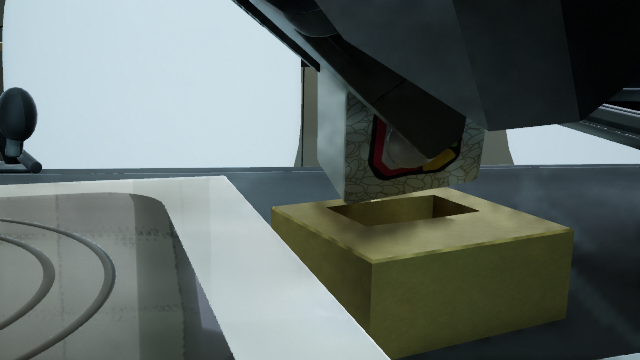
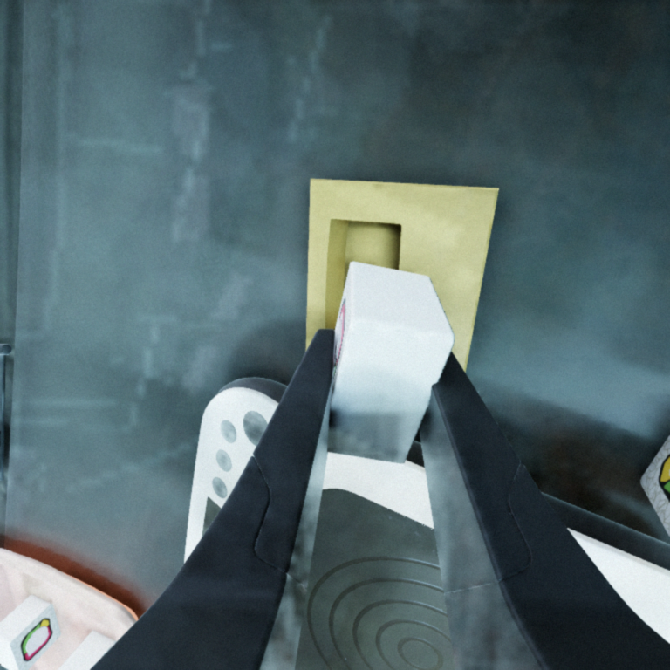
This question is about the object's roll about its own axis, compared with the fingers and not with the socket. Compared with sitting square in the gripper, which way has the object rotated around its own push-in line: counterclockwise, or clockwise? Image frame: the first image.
It has rotated clockwise, by 11 degrees.
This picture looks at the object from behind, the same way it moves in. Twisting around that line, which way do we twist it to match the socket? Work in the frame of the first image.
Counterclockwise.
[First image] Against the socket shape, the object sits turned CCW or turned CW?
CW
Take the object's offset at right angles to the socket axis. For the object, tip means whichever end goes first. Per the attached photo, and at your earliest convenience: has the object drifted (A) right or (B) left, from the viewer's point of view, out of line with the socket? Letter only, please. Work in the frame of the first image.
B
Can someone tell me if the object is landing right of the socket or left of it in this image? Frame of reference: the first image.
It's landing left of it.
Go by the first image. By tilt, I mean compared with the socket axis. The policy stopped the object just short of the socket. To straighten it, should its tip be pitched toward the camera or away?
Its tip should be pitched toward the camera.
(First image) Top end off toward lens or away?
toward
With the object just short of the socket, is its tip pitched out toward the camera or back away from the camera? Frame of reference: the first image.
Back away from the camera
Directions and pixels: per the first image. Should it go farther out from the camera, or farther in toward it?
Farther out from the camera, 10.9 mm.
